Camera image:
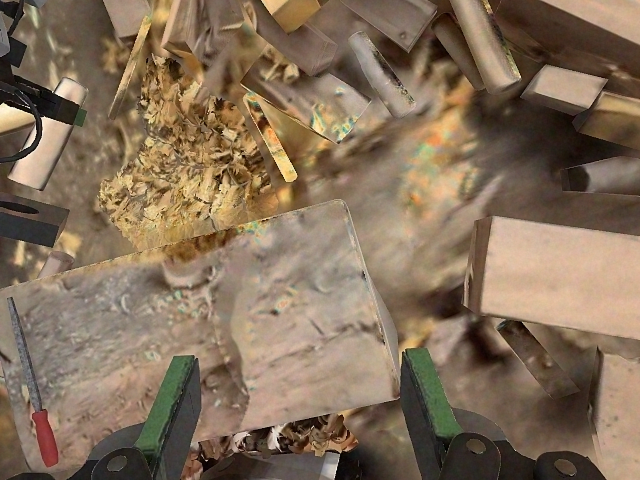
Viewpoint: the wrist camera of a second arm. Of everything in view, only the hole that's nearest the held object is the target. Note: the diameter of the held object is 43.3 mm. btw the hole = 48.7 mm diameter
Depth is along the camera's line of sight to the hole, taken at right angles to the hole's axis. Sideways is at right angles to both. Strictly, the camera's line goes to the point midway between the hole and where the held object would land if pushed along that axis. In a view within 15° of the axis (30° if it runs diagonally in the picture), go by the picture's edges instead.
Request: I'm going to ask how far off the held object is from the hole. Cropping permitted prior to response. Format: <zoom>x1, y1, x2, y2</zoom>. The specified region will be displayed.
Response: <zoom>0, 90, 140, 230</zoom>
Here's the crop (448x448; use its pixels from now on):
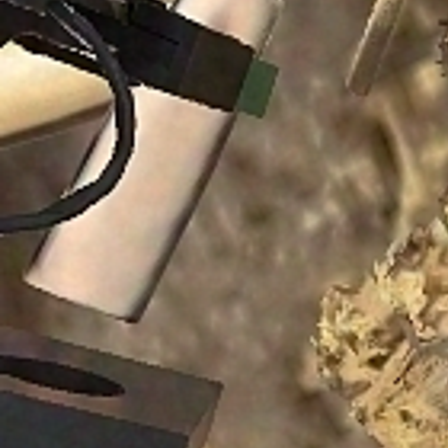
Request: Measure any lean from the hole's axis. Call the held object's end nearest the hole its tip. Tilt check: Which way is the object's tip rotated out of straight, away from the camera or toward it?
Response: The tip is rotated 7° toward the camera.
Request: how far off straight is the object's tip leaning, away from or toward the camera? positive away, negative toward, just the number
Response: -7°
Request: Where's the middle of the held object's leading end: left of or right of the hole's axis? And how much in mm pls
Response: Right, 0.6 mm
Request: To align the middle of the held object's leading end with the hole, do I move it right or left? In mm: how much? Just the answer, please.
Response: Left, 0.6 mm
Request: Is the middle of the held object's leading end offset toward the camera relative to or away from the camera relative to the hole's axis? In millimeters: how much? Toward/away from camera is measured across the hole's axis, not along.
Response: Hard to tell from this view: probably between 15.0 mm toward and 10.0 mm away. I'd look again from closer, or from another side.
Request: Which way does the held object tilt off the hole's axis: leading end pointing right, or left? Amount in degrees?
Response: Left, 9°
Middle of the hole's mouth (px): [57, 376]
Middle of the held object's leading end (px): [80, 302]
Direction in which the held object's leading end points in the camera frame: [-0.40, 0.91, -0.09]
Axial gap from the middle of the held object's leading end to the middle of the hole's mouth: 32.5 mm
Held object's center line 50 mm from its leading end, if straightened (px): [113, 186]
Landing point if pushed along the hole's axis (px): [59, 376]
